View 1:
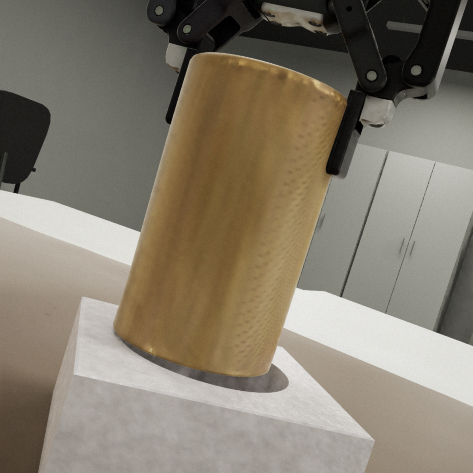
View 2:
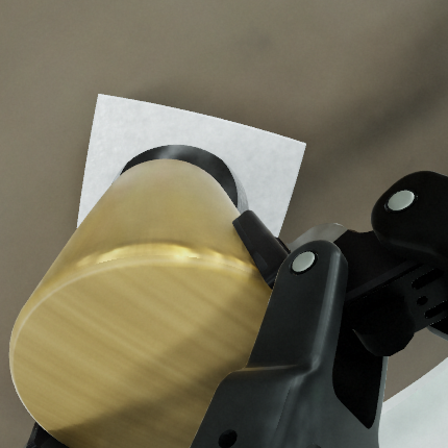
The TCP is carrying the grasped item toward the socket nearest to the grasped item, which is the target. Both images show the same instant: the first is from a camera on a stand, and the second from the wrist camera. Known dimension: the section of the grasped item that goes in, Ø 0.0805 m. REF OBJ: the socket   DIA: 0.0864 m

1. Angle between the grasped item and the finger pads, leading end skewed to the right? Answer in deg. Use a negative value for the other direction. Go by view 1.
1

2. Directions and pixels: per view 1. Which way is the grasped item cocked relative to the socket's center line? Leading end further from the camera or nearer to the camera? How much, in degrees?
1 degree further

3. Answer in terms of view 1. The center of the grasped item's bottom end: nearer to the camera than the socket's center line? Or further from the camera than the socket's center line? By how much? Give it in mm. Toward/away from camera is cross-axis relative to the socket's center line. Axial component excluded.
3.6 mm further

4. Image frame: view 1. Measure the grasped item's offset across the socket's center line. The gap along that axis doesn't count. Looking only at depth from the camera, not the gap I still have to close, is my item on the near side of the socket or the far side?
It's on the far side.

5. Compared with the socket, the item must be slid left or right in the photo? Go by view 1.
Right

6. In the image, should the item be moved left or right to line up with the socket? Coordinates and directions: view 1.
Right

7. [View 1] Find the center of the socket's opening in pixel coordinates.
x=204, y=354

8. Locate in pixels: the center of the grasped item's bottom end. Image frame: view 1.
x=191, y=345

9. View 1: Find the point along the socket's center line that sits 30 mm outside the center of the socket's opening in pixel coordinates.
x=222, y=295

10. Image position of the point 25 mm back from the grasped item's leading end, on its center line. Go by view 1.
x=206, y=296

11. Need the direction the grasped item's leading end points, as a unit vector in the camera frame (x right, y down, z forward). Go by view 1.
[-0.30, 0.95, 0.07]

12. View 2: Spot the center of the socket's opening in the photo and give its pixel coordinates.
x=177, y=216

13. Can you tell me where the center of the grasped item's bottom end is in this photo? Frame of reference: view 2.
x=166, y=225

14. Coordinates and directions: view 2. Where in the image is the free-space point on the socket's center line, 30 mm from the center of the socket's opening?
x=177, y=234

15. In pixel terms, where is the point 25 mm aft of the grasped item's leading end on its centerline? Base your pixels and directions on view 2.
x=165, y=241

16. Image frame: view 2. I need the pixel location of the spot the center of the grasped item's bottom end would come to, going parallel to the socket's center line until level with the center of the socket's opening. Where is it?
x=166, y=224

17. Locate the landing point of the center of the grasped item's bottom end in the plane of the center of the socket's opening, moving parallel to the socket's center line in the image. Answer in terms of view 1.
x=190, y=347
